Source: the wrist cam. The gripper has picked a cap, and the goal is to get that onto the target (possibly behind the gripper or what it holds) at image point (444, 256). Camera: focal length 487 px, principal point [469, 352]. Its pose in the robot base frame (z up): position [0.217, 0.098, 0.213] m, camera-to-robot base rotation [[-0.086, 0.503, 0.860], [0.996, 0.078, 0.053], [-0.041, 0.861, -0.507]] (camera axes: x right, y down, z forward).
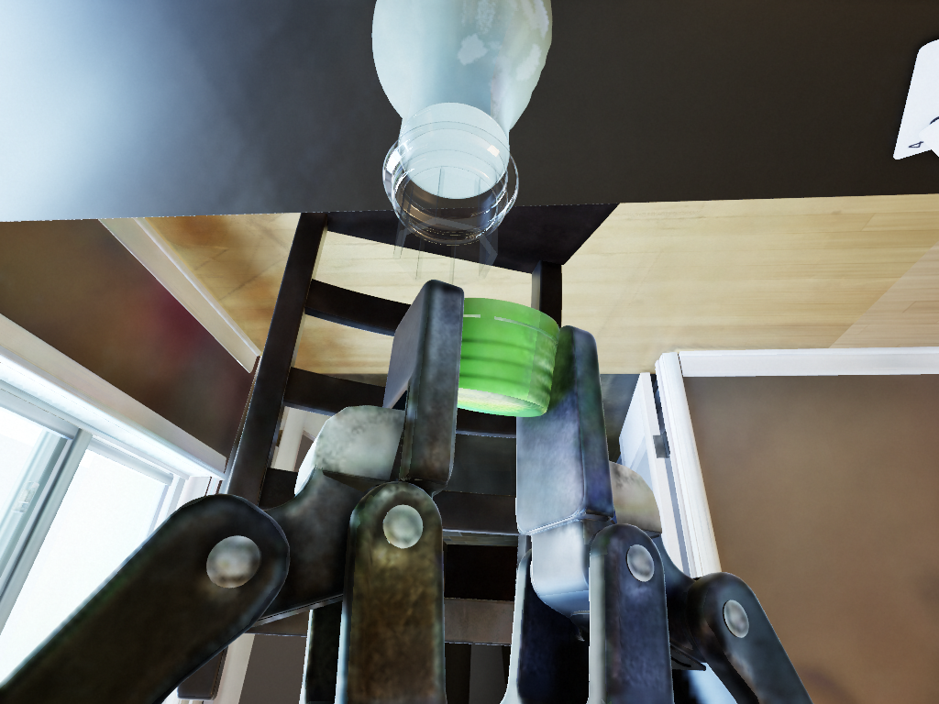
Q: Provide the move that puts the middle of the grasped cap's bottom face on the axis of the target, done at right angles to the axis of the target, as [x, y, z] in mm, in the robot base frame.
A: [-9.3, -11.6, 0.0]
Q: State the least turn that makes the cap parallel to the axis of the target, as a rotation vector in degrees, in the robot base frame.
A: [-6, -17, 0]
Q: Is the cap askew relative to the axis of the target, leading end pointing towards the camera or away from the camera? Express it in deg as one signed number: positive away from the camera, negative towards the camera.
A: -17
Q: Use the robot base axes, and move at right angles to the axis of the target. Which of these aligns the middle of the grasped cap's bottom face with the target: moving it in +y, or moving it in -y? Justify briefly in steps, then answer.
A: Move right ≈ -11.0 mm, along [-0.06, 1.00, 0.00]
Move away from the camera ≈ -9.9 mm, along [1.00, 0.06, 0.00]
y: -11.0 × 1.0 + -9.9 × 0.06 = -11.6 mm
Final answer: -y
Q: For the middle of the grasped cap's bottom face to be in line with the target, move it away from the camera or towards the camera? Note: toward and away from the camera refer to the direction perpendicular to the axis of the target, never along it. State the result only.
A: Towards
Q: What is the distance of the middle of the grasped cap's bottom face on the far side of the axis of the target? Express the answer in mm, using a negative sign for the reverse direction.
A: 9.9
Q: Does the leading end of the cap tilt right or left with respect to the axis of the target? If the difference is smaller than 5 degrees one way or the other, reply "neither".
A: Right
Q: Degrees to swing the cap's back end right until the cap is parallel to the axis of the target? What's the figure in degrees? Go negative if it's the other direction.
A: 7
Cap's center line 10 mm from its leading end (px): [488, 367]
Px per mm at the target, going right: 5.1
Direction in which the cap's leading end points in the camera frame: [0.17, -0.96, 0.24]
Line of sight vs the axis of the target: 49 degrees
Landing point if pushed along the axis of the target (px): [497, 290]
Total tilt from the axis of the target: 18 degrees
